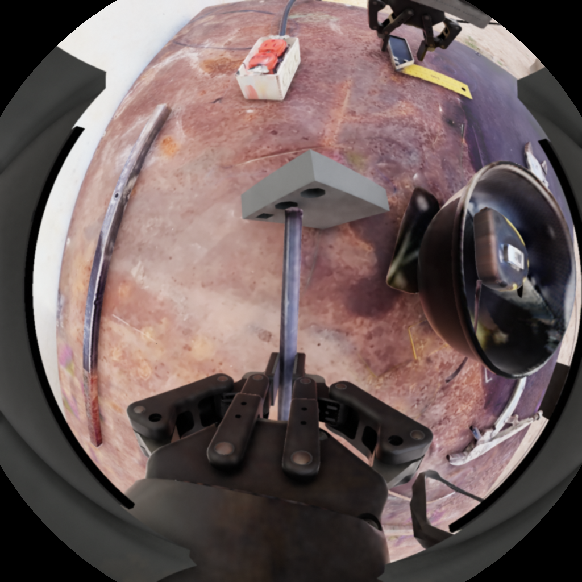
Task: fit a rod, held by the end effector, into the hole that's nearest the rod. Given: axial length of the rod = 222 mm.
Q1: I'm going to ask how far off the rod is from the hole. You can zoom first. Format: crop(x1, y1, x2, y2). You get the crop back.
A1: crop(250, 170, 350, 270)
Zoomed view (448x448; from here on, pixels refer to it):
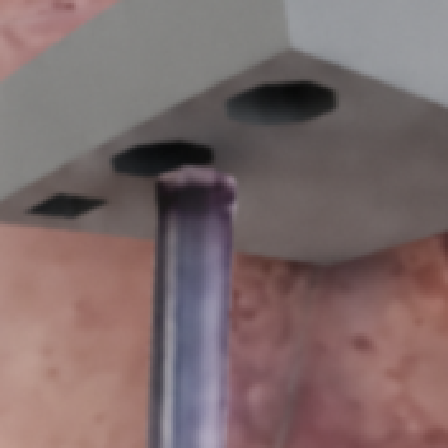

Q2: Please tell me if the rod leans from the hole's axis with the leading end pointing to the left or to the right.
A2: Right

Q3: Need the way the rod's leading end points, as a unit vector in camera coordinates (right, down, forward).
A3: [0.04, -1.00, -0.02]

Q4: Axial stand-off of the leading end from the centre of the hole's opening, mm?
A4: 2.9 mm

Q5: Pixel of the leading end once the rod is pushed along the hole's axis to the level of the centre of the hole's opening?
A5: [195, 158]

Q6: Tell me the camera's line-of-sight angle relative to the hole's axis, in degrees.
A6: 70 degrees

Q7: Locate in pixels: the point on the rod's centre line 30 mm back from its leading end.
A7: [189, 364]

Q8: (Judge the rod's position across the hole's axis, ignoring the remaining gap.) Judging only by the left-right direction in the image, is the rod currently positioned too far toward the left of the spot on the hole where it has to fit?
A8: No

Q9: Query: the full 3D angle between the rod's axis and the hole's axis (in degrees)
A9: 8 degrees
